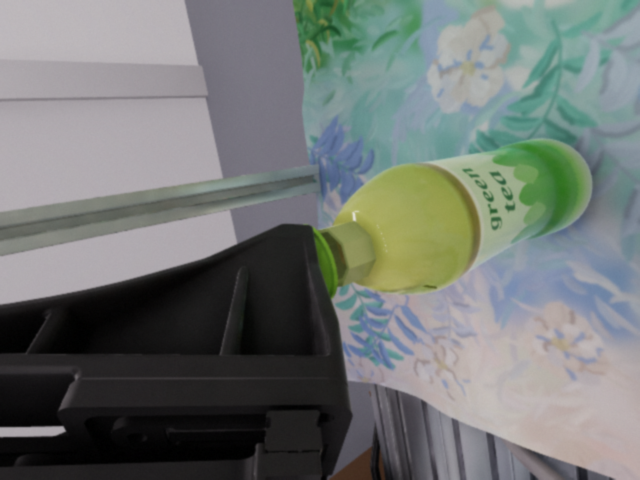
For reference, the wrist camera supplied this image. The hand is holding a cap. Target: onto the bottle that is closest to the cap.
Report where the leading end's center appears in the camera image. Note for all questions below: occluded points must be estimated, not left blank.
[313, 263]
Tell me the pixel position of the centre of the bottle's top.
[327, 258]
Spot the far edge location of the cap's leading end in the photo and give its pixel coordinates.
[297, 268]
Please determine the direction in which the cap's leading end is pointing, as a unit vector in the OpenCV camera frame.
[0.83, -0.26, 0.50]
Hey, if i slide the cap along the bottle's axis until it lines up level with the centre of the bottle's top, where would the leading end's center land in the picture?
[327, 258]
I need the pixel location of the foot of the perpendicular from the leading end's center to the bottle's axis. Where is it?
[313, 262]
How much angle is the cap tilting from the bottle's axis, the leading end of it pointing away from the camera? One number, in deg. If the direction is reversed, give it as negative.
-5
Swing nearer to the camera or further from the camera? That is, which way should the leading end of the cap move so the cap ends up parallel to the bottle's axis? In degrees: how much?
5 degrees further
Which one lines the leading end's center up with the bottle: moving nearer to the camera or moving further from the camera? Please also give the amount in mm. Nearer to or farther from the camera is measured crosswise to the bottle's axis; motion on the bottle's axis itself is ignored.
0.1 mm further
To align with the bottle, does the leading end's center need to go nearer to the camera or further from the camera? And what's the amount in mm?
0.1 mm further
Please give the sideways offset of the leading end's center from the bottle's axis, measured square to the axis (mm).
0.1
